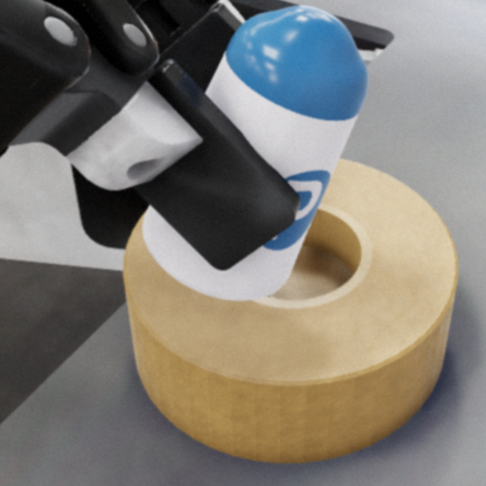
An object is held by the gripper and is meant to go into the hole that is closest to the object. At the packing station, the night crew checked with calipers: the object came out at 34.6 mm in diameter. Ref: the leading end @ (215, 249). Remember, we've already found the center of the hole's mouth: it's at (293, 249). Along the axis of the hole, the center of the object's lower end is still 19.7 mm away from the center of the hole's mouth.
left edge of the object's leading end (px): (140, 228)
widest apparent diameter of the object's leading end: 154 px
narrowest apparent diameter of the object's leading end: 92 px
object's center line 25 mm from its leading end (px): (256, 161)
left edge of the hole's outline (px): (223, 251)
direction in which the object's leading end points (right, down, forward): [-0.41, 0.79, 0.45]
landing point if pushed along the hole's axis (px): (219, 310)
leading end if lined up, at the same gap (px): (294, 190)
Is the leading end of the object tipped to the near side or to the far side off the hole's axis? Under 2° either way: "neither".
near side
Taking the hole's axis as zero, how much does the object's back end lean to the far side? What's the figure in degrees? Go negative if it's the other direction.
4
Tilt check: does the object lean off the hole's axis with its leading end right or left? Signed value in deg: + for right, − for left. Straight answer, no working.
-22
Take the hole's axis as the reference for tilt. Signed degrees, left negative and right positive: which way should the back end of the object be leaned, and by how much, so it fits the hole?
-22°
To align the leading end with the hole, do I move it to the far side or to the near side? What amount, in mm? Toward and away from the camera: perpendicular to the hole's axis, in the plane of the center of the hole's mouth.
20.4 mm to the far side
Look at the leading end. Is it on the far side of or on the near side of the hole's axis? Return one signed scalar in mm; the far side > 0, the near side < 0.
-20.4
